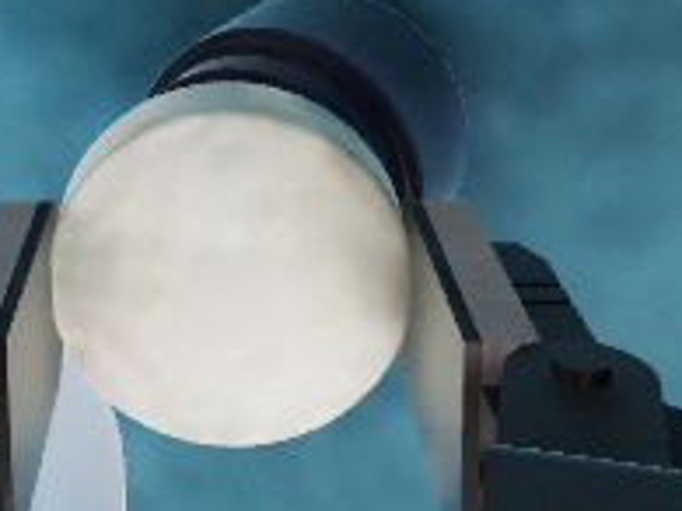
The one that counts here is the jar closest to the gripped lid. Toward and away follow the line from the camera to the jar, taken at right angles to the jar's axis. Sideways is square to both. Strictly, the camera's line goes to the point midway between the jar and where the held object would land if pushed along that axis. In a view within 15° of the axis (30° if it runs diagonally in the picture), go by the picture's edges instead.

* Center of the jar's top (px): (238, 208)
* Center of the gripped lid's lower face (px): (229, 243)
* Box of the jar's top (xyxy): [117, 75, 371, 338]
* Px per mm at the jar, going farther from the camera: 6.8
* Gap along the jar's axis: 9.8 mm
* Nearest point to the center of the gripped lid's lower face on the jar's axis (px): (204, 239)
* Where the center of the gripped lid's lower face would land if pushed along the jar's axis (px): (262, 211)
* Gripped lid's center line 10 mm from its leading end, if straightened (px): (192, 279)
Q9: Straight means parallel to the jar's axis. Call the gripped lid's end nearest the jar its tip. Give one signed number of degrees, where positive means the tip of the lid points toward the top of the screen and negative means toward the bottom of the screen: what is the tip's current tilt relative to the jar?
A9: 19
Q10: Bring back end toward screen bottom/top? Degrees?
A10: Toward screen top, 19°
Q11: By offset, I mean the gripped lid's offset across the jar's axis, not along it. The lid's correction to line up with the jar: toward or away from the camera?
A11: Away
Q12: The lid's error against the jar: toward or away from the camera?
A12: Toward
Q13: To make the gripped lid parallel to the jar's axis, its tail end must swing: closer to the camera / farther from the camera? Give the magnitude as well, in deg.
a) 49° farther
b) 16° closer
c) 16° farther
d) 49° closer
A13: c
